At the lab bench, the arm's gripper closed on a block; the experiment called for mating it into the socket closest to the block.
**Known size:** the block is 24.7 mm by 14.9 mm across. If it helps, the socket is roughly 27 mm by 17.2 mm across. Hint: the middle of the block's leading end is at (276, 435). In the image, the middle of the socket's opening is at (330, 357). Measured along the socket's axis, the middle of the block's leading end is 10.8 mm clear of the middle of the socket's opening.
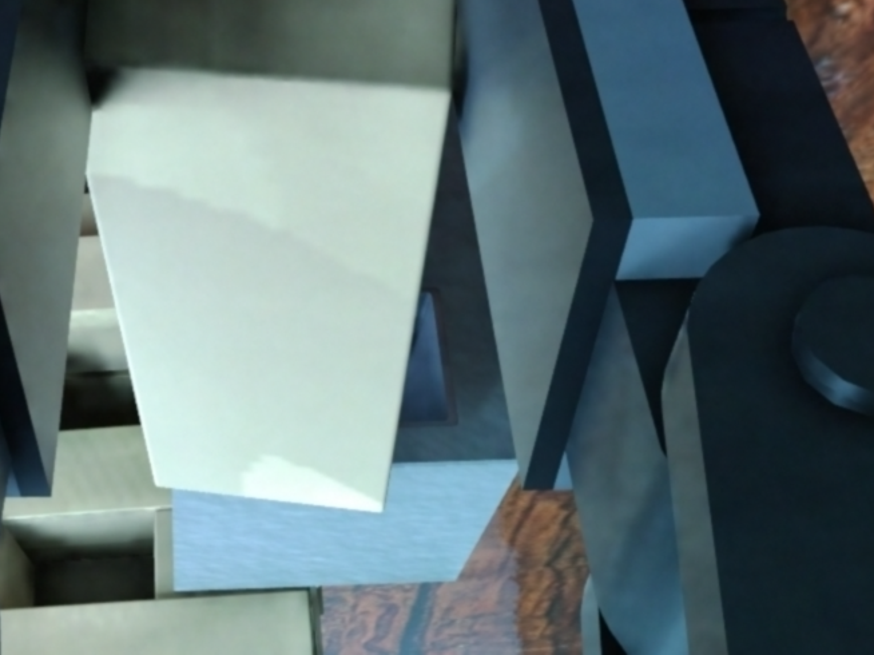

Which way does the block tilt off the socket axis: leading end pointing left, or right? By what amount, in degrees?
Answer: Right, 4°
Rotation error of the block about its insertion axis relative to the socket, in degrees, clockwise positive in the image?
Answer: +10
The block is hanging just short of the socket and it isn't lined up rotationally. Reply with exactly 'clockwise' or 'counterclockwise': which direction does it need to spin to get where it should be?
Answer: counterclockwise
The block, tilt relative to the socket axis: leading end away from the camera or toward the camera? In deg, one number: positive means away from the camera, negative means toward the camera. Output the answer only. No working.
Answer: 0
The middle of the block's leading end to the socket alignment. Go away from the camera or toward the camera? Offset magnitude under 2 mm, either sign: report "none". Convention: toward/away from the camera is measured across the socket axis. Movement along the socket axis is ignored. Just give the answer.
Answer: Away
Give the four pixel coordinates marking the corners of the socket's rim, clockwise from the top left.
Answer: (217, 297), (431, 292), (449, 420), (223, 427)
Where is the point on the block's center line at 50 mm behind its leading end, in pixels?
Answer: (271, 188)
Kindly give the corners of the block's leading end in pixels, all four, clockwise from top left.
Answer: (175, 362), (393, 385), (384, 514), (154, 487)
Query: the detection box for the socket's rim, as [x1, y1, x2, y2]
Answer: [217, 292, 449, 427]
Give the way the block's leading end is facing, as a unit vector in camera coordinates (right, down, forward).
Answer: [0.04, 0.57, 0.82]
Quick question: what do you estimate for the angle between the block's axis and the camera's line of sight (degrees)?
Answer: 23°
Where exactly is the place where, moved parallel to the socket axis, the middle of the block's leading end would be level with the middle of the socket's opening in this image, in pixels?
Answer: (271, 470)
